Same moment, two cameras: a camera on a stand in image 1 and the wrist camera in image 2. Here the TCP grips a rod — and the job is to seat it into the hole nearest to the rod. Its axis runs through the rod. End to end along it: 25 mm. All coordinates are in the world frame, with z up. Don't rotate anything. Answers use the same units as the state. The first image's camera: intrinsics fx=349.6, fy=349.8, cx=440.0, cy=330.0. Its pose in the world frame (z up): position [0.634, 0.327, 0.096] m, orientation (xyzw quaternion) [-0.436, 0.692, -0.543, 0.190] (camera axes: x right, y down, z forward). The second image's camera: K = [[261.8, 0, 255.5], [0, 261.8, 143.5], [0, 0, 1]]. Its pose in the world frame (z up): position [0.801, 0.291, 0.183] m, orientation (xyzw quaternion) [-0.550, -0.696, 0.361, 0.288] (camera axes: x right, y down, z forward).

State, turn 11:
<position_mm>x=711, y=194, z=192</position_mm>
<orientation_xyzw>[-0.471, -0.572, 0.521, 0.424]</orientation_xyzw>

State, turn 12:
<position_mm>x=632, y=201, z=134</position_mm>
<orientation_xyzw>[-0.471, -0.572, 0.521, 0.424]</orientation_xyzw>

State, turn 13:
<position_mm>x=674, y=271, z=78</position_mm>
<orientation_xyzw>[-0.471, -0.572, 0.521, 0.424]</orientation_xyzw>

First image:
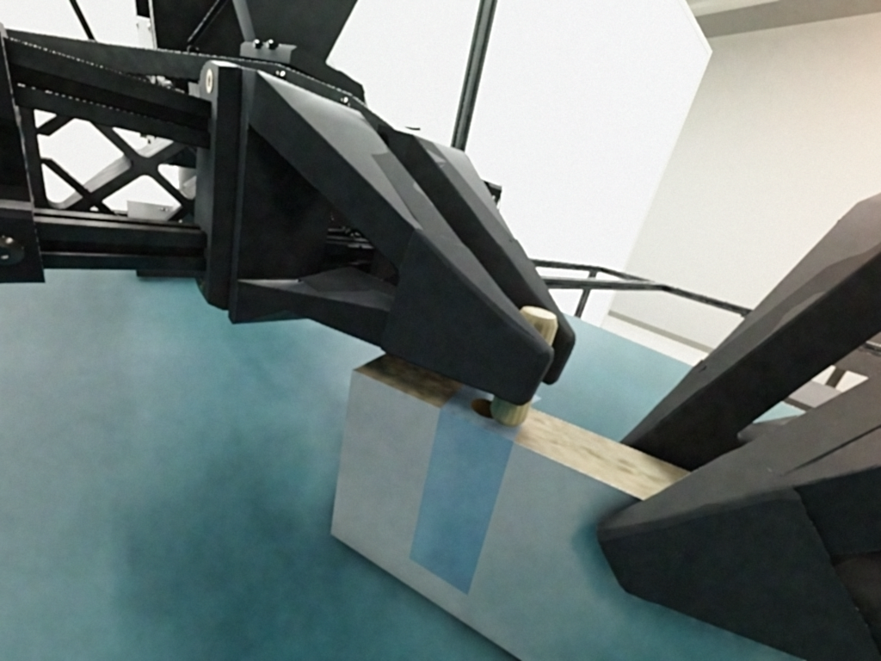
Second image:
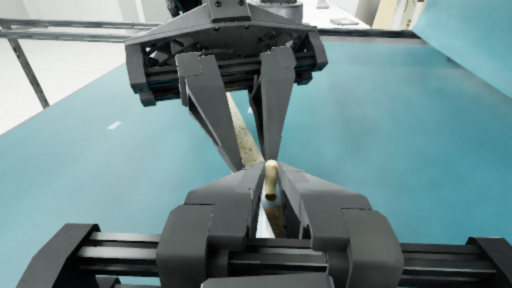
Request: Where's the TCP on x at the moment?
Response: 674
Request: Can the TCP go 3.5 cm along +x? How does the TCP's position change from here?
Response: x=35, y=0, z=0
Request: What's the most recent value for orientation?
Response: [-0.471, -0.572, 0.521, 0.424]
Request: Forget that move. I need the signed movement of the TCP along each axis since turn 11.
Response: x=-37, y=77, z=-114
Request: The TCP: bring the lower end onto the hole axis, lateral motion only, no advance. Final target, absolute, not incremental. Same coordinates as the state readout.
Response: x=679, y=272, z=78
